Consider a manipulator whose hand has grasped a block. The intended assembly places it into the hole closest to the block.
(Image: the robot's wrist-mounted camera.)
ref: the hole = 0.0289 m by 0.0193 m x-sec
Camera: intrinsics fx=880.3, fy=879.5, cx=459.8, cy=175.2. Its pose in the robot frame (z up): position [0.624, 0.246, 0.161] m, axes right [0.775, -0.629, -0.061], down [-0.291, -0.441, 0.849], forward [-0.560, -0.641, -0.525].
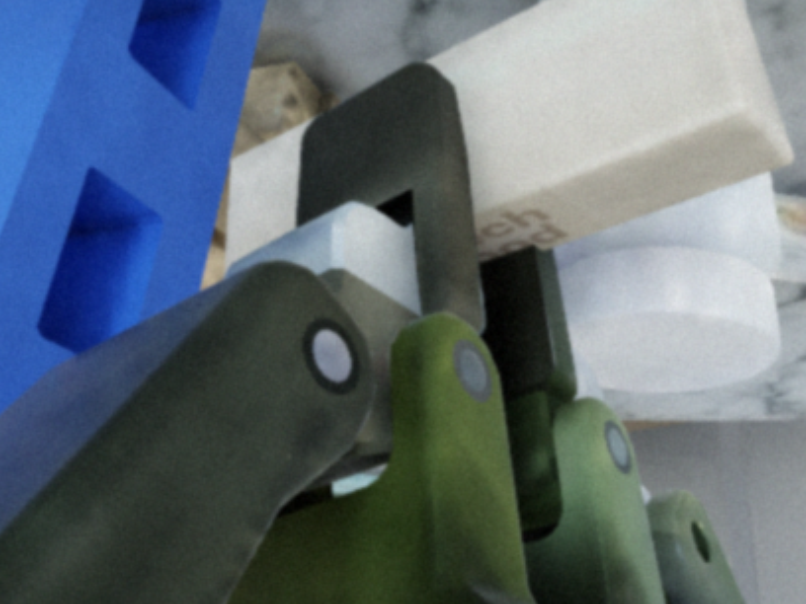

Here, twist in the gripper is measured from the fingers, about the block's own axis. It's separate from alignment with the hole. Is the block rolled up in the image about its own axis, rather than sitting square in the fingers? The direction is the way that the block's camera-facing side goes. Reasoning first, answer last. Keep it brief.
Across its leading end, its midline runs from (261, 327) to (266, 176)
Square in the fingers, that would run from (252, 323) to (274, 180)
So it's rolled about 7° down in the image
Answer: no
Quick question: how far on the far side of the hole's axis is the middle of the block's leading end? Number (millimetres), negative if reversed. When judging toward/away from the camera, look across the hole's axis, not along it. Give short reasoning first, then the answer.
Leading end at (264, 248), hole at (106, 270)
Gap along the axis ≈ 29.5 mm
Pushed straight in, it lands at (107, 269)
Its miss has a component of 1.2 px farther from the camera
Scale that way ≈ 4.52 px/mm
Offset = 1.2 / 4.52 = 0.3 mm
Answer: 0.3
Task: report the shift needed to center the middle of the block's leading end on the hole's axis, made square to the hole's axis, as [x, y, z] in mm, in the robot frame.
[0.0, 0.1, 0.3]
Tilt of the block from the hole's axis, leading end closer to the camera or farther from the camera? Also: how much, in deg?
farther, 11°
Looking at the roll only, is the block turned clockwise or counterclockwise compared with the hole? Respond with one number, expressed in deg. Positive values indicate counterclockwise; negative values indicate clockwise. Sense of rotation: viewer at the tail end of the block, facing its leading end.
4
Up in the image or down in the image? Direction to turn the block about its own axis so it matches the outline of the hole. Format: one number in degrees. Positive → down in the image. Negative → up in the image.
-4
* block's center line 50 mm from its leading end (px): (546, 114)
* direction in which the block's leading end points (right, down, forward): [-0.80, 0.37, 0.48]
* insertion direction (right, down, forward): [-0.93, 0.14, 0.34]
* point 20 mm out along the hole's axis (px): (210, 256)
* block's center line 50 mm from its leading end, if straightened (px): (592, 203)
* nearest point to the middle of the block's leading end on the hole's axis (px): (263, 249)
